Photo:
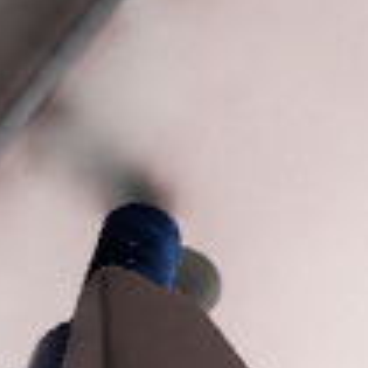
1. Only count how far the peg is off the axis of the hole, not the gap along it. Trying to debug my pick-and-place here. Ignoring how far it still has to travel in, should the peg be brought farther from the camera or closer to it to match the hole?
Farther

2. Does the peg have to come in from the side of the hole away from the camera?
No

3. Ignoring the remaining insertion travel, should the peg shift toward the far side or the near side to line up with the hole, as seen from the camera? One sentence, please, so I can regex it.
It should shift toward the far side.

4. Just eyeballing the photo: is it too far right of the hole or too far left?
It's too far left.

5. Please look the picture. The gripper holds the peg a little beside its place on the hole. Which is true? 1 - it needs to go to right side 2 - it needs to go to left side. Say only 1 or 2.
1
